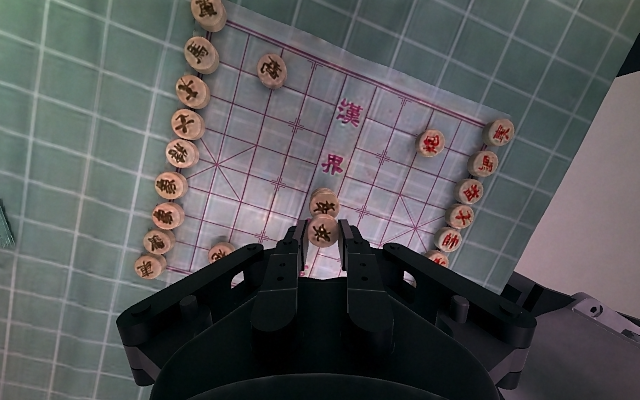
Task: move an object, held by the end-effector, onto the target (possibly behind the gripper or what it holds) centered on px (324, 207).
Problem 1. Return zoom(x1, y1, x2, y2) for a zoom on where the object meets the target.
zoom(280, 160, 400, 280)
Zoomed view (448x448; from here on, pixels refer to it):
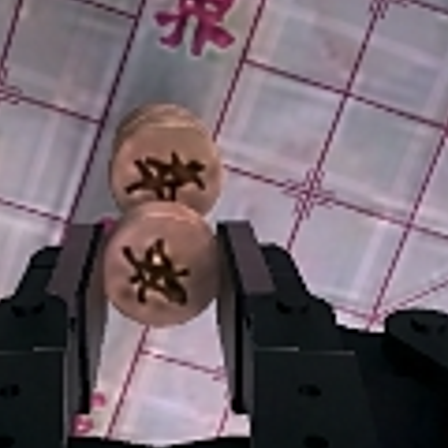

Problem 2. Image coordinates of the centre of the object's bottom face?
(160, 254)

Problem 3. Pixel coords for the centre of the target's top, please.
(167, 178)

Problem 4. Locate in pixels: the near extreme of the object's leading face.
(145, 200)

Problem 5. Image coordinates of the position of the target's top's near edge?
(152, 123)

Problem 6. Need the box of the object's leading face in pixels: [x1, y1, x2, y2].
[102, 199, 219, 308]

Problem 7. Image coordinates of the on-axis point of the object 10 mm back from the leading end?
(161, 273)

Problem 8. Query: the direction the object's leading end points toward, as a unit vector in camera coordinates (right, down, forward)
[0.01, -0.24, 0.97]

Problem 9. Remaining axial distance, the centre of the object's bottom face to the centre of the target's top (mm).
Hard to tell from nearly end-on: probably 0 to 17 mm. A look from the side would help.

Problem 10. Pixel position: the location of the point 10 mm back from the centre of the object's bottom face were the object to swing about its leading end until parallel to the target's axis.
(164, 270)

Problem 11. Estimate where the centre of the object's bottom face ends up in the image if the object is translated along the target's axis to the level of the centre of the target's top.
(159, 248)

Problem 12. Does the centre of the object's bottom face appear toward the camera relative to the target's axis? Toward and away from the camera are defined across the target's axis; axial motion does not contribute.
no
